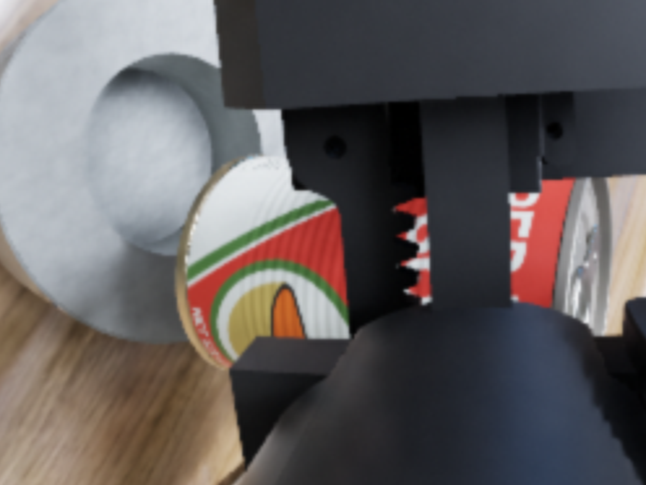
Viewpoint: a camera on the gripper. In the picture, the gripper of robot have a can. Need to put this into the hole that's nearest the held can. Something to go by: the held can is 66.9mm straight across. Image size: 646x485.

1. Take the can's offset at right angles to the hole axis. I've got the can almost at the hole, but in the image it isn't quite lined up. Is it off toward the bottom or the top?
bottom

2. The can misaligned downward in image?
Yes
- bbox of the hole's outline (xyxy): [82, 53, 262, 254]
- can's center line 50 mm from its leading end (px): (399, 283)
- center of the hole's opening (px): (178, 153)

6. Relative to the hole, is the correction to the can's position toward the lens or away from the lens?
Toward the lens

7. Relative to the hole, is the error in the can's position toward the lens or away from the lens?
Away from the lens
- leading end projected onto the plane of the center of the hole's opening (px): (205, 254)
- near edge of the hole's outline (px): (82, 141)

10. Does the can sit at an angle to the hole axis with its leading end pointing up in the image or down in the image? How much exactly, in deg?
up, 1°
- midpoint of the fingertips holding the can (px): (486, 269)
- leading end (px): (251, 264)

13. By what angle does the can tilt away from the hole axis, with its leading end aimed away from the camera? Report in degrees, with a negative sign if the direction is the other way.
-19

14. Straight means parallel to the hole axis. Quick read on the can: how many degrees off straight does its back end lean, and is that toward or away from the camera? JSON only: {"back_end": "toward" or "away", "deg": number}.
{"back_end": "away", "deg": 19}
